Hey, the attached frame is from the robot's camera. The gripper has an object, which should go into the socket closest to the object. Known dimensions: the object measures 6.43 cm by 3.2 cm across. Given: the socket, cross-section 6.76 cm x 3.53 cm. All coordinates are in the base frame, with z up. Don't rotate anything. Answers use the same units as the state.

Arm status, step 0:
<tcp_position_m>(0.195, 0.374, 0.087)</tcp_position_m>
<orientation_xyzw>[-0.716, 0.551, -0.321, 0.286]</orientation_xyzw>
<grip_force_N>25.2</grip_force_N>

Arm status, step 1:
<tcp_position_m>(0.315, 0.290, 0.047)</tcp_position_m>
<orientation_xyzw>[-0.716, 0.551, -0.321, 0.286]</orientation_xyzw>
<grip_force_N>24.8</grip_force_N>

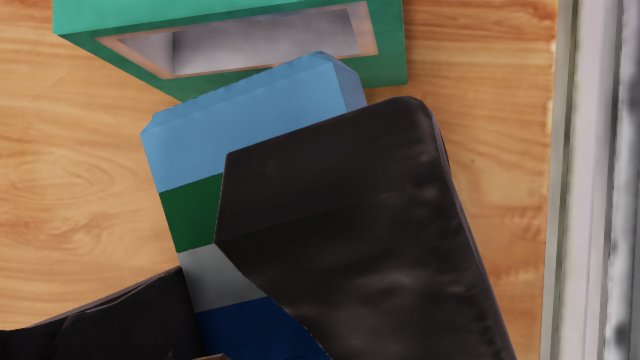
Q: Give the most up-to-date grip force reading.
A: 24.8 N
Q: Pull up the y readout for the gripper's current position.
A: 0.290
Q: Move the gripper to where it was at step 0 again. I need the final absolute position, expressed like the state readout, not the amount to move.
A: (0.195, 0.374, 0.087)
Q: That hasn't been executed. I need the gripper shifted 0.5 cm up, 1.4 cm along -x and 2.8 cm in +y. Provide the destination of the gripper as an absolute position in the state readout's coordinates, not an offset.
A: (0.301, 0.318, 0.052)
